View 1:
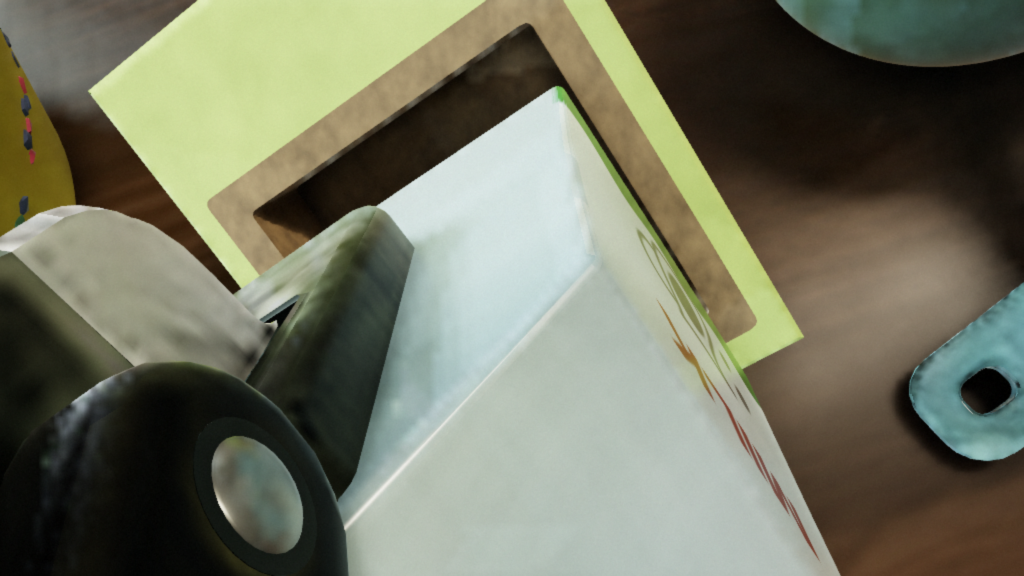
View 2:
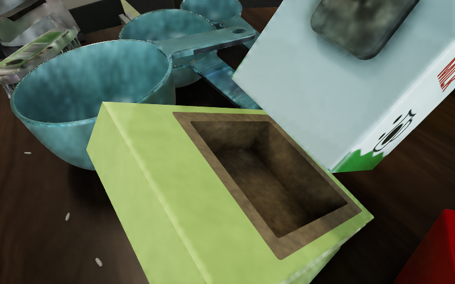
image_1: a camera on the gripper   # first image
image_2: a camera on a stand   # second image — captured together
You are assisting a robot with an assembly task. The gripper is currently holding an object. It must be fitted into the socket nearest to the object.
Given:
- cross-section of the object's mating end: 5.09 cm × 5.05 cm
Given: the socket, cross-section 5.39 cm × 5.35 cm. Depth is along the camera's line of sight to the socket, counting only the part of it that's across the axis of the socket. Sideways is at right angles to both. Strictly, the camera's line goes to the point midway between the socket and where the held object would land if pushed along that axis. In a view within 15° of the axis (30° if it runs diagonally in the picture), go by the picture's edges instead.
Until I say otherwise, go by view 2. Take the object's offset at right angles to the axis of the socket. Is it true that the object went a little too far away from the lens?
Yes
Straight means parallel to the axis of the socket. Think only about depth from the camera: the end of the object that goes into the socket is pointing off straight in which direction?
Toward the camera
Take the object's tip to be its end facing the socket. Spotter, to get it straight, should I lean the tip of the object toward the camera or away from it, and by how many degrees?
Away from the camera, 8°
